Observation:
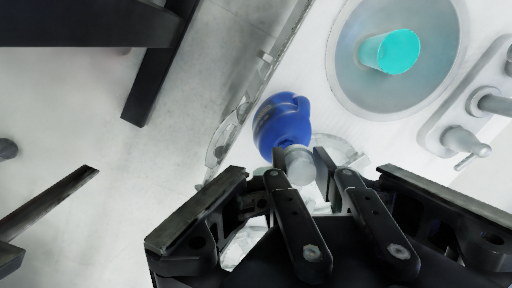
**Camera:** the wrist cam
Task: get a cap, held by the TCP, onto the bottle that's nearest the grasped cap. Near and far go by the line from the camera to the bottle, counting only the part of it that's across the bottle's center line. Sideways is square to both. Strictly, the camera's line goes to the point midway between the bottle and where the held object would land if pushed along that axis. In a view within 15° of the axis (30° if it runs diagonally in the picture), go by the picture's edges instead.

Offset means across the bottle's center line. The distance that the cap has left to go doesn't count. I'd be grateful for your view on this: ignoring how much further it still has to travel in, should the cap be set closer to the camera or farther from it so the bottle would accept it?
farther
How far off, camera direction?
5.5 mm too close to the camera.
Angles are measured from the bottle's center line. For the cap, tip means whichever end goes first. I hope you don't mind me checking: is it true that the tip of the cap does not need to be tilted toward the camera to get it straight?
No
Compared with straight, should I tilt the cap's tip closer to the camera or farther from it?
Closer to the camera.
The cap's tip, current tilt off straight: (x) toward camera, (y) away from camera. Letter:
y
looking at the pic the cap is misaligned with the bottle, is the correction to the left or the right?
to the left
